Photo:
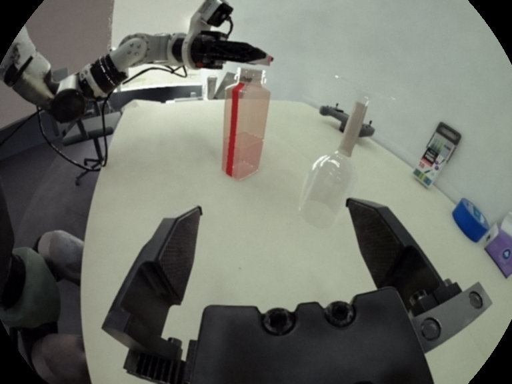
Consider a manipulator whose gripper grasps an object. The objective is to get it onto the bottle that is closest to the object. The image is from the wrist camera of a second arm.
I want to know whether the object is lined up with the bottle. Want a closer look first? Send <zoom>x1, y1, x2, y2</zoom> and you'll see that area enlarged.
<zoom>220, 20, 320, 120</zoom>
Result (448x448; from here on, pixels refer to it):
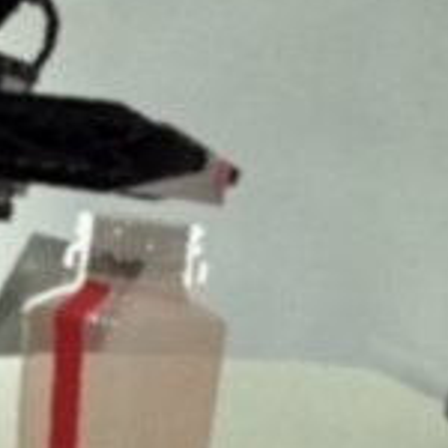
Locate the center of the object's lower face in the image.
[158, 196]
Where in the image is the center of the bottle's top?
[142, 219]
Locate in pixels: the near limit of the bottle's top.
[141, 222]
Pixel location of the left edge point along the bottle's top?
[82, 213]
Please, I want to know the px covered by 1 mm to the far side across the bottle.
0.2
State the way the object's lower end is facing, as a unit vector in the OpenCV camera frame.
[-0.16, 0.78, 0.60]
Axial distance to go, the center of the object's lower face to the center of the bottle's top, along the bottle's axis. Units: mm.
7.7 mm
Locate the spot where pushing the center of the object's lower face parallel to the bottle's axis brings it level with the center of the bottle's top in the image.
[155, 219]
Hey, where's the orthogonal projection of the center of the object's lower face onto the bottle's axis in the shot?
[146, 195]
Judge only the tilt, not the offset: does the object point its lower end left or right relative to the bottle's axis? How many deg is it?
left, 1°
